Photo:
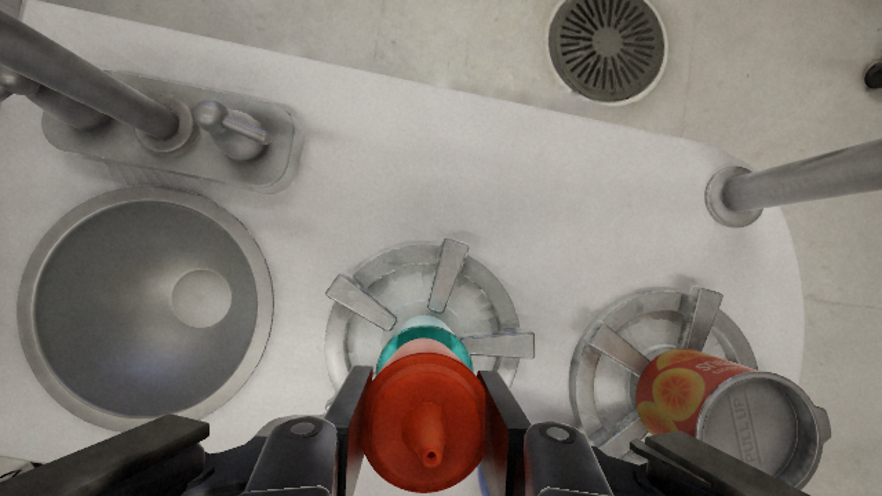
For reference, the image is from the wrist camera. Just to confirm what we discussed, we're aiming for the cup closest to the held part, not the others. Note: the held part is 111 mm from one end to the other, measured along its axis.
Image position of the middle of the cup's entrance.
[425, 374]
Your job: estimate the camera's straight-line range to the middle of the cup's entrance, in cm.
19.7 cm
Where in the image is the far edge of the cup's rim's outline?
[425, 421]
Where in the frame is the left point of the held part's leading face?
[387, 376]
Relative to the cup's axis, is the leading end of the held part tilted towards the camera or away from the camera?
away
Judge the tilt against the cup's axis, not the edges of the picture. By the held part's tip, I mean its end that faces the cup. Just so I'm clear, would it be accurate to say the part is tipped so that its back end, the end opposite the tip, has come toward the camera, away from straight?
Yes
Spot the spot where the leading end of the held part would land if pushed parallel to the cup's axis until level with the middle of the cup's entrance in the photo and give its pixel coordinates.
[423, 373]
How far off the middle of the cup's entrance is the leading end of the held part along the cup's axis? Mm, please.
3.4 mm
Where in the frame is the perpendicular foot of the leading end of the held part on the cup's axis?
[425, 376]
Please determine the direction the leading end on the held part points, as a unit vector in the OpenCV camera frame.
[-0.05, 0.18, 0.98]
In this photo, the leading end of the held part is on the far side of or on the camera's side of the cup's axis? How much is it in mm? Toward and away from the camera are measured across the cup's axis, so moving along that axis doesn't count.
camera's side, 0.4 mm
